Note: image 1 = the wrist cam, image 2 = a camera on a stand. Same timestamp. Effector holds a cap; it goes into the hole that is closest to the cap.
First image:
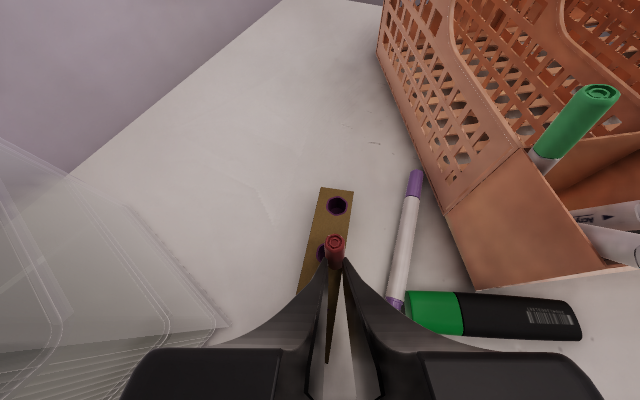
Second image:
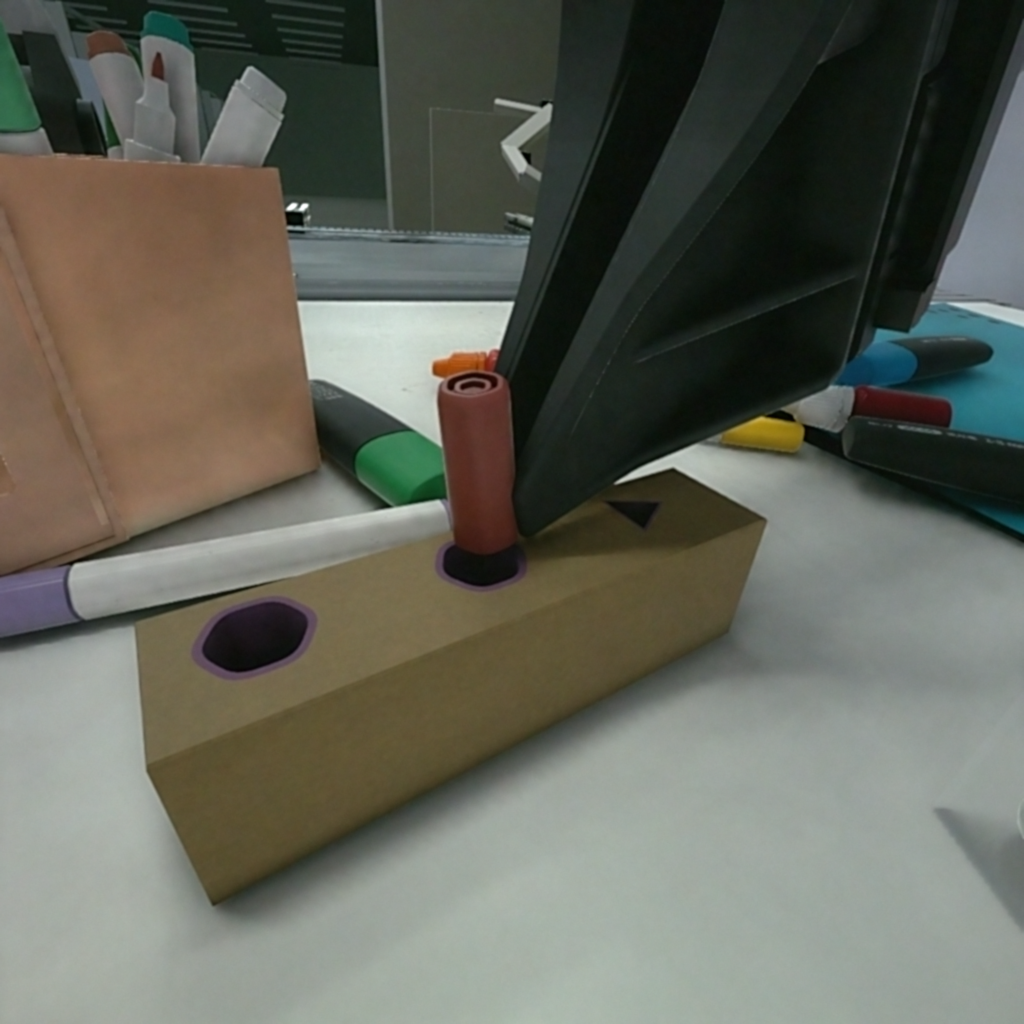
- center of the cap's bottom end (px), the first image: (335, 261)
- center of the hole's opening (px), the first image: (328, 253)
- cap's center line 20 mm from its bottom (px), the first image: (334, 249)
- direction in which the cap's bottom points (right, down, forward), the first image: [0.07, 0.58, 0.81]
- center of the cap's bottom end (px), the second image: (486, 533)
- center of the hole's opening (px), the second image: (481, 560)
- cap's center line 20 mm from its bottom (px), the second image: (477, 442)
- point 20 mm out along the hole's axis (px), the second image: (484, 461)
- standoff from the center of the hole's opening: 0.12 cm
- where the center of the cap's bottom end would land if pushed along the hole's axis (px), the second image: (485, 538)
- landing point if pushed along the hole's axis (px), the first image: (335, 261)
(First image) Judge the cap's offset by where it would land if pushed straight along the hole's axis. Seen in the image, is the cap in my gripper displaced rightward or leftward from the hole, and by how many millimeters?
Rightward, 4.8 mm
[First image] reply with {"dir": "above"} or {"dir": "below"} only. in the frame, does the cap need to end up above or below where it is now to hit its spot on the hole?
{"dir": "above"}
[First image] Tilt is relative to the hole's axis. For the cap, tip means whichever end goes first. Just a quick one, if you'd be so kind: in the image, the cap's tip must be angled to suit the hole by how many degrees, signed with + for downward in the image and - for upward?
-8°
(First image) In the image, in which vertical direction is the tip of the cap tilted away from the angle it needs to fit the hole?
Down
